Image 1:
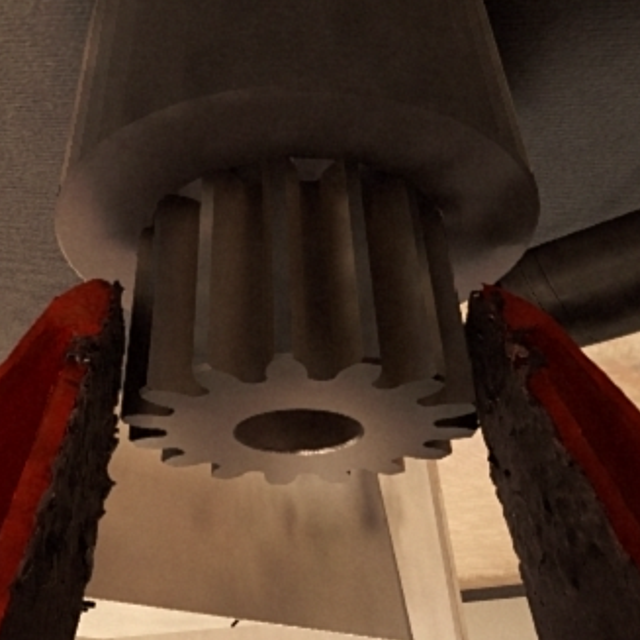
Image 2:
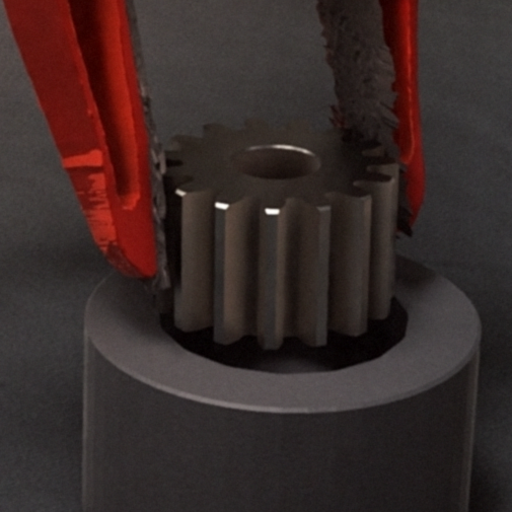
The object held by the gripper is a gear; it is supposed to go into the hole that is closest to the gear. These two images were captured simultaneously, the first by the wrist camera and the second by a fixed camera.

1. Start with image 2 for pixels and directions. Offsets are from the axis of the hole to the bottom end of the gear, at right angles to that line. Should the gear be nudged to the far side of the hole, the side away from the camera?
No

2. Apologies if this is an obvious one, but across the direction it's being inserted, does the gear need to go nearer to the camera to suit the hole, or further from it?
nearer

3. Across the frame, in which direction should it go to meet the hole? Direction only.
right
